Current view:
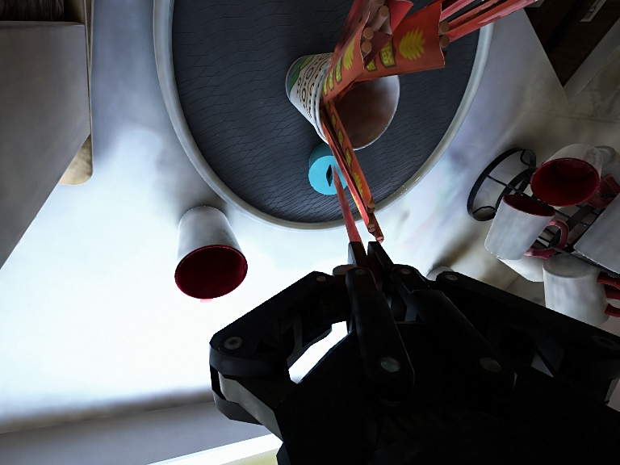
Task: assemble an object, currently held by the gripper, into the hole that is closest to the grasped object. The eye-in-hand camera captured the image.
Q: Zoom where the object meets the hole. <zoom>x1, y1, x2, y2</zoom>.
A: <zoom>290, 120, 390, 220</zoom>
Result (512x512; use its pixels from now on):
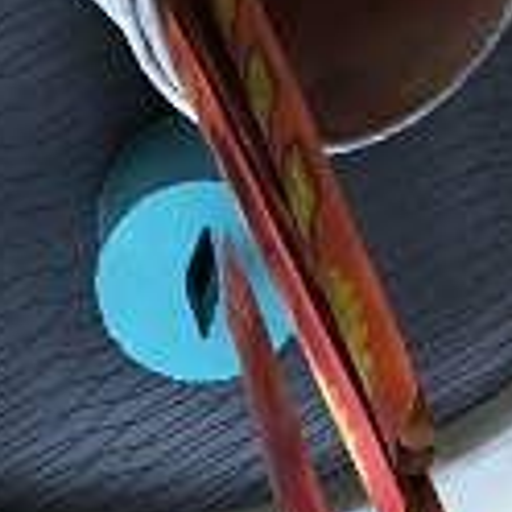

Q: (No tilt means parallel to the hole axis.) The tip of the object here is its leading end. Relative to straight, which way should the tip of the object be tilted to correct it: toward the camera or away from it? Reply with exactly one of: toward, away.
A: toward

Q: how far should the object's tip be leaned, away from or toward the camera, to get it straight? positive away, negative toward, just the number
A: -3°

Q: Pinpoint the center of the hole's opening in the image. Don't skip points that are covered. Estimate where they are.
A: [202, 284]

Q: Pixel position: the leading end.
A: [224, 275]

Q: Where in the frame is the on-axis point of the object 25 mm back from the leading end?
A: [234, 306]

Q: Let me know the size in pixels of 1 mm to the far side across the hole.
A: 3.8

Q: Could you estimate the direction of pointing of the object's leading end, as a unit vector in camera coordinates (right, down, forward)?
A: [-0.01, -0.48, 0.88]

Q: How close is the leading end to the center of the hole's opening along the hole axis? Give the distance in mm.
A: Hard to tell at this size: about 0 to 12 mm. A closer look would settle it.

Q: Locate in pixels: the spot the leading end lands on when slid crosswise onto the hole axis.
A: [203, 290]

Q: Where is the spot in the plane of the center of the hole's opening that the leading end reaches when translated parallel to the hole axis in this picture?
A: [223, 269]
